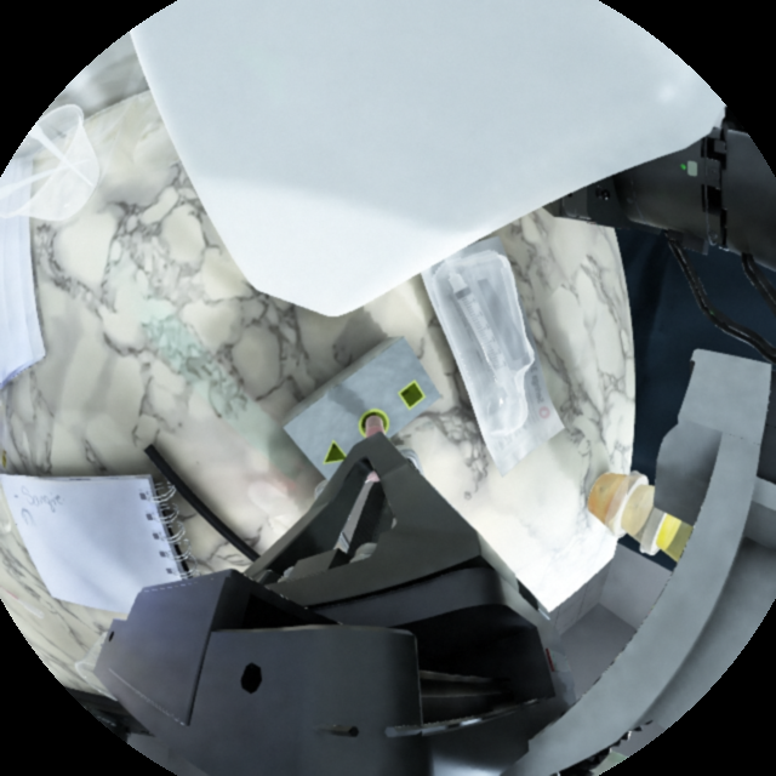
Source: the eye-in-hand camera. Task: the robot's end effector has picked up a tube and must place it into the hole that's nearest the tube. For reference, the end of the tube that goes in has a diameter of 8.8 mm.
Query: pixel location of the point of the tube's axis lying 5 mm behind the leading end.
(374, 428)
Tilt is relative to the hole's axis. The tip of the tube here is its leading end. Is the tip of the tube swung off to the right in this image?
Yes.
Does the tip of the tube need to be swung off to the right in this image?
No.
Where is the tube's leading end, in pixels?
(374, 422)
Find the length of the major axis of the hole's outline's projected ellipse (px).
26 px
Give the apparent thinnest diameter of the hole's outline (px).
24 px
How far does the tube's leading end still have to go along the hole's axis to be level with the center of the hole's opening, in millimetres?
3 mm
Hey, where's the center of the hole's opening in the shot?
(374, 424)
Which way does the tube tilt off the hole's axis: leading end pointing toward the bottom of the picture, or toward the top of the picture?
up
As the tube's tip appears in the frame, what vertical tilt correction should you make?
Tip tilted down
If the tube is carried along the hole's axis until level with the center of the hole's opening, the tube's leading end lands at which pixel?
(372, 421)
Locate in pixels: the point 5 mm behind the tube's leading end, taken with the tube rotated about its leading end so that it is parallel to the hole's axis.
(377, 425)
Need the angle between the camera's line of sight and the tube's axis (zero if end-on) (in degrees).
32.0°
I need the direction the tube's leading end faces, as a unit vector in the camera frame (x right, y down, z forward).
[-0.09, -0.43, 0.90]
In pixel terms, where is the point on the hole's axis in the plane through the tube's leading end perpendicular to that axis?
(375, 426)
